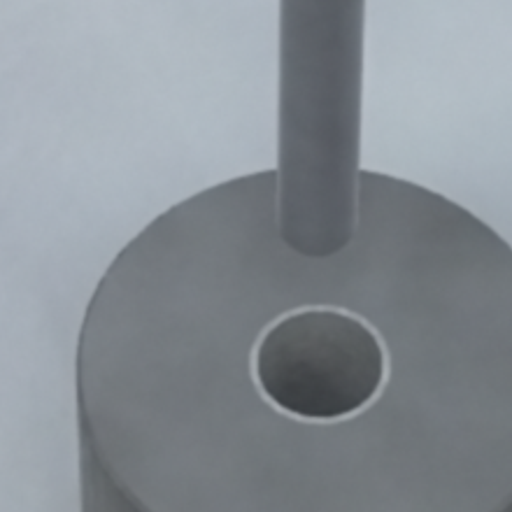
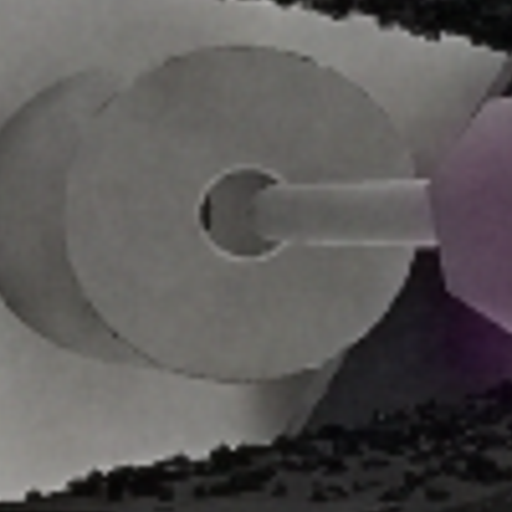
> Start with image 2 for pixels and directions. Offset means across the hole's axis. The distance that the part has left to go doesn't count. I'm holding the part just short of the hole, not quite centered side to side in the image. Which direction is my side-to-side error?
Leftward.
